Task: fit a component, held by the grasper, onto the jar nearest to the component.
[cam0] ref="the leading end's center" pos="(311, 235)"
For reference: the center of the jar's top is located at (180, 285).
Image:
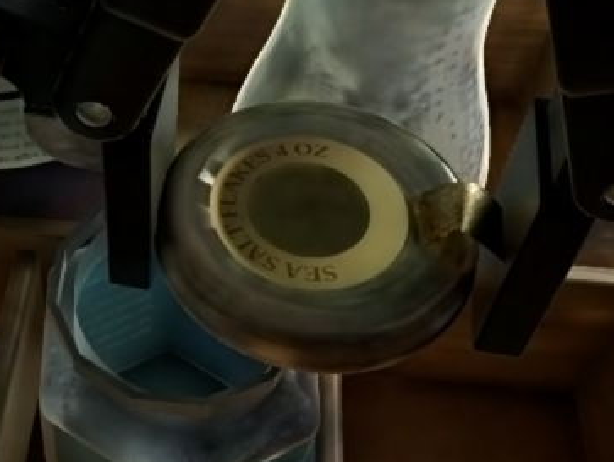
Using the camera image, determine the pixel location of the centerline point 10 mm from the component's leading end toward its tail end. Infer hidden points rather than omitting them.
(319, 194)
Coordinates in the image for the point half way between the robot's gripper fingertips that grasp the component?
(313, 284)
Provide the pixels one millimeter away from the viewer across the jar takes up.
5.1
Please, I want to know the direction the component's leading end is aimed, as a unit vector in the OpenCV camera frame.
[0.02, 0.68, 0.73]
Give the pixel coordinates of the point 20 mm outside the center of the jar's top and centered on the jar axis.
(184, 211)
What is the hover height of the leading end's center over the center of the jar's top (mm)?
12
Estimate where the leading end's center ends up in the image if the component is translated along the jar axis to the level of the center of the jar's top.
(303, 277)
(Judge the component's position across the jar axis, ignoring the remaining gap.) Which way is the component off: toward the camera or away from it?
Away from the camera, 5 mm.
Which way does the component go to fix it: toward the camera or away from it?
Toward the camera, 5 mm.
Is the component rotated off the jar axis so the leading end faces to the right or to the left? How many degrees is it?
0°
